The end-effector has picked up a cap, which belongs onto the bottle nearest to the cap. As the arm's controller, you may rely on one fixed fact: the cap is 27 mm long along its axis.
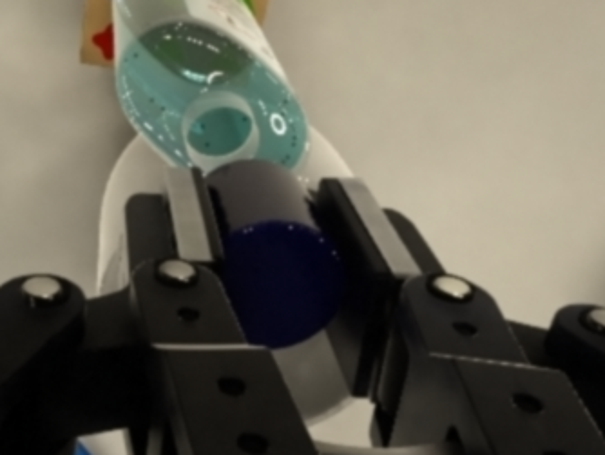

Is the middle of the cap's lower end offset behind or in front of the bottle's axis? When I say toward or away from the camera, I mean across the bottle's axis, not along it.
behind

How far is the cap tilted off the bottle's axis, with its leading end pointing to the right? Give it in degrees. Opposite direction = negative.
-1
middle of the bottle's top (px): (218, 124)
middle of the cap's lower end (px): (246, 216)
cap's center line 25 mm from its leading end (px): (270, 285)
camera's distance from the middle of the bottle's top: 20.2 cm
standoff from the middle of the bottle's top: 32 mm
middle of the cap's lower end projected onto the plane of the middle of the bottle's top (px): (225, 149)
